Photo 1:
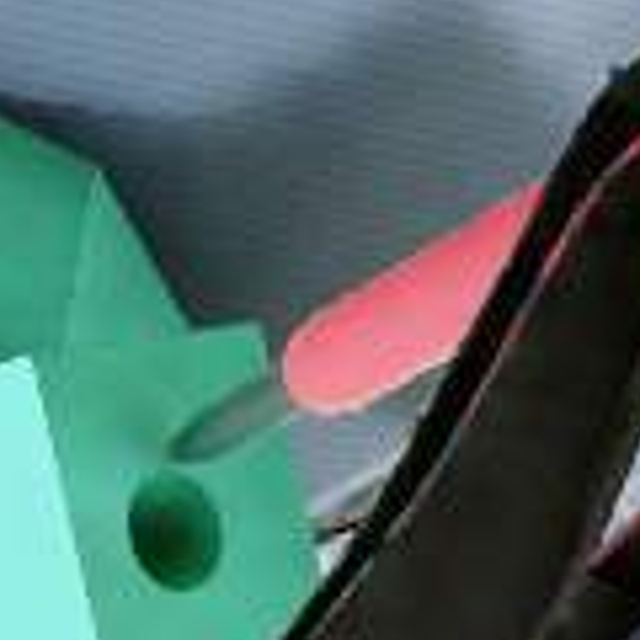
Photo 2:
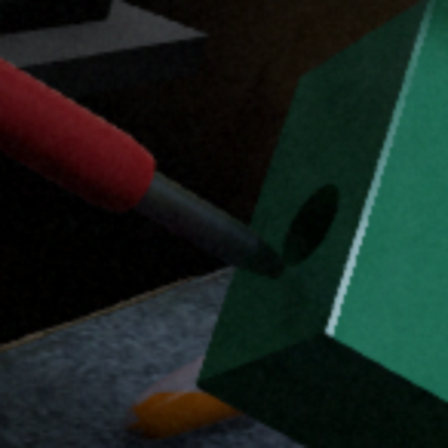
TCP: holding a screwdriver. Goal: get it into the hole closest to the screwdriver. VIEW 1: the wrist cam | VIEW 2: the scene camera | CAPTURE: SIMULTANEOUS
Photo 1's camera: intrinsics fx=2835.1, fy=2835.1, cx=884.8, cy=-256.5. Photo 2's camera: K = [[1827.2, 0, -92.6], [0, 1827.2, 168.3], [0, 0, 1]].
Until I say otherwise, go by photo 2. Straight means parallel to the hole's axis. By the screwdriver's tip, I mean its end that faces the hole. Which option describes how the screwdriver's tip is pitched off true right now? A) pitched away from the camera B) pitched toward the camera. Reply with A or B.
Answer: A
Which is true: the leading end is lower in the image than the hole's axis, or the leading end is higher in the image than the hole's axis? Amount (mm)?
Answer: 5 mm lower
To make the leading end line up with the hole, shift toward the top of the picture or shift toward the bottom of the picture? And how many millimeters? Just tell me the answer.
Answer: 5 mm up
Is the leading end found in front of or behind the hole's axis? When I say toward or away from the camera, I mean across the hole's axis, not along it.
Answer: in front
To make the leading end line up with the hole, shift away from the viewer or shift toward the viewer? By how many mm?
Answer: 2 mm away
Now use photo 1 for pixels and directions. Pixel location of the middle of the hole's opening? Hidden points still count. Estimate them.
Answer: (175, 531)
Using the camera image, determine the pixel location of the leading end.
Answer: (179, 452)
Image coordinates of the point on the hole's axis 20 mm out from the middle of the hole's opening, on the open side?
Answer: (388, 448)
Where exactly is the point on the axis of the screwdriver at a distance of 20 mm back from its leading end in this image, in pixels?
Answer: (349, 353)
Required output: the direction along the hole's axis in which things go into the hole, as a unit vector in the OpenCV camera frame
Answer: [-0.80, 0.39, 0.45]
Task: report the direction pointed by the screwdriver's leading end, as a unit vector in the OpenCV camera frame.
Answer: [-0.69, 0.46, 0.56]
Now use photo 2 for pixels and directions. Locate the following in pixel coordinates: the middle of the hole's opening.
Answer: (310, 225)
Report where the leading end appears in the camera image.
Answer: (278, 269)
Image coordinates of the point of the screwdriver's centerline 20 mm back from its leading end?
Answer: (102, 164)
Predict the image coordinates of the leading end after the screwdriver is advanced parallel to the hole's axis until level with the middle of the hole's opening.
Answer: (289, 275)
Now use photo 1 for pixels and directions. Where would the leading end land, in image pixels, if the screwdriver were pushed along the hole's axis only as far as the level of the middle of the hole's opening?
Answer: (168, 457)
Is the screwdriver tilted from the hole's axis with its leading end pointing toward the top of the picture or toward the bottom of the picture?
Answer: down
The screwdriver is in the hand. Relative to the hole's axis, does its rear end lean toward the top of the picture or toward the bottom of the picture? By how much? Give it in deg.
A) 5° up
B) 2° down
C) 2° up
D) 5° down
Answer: A
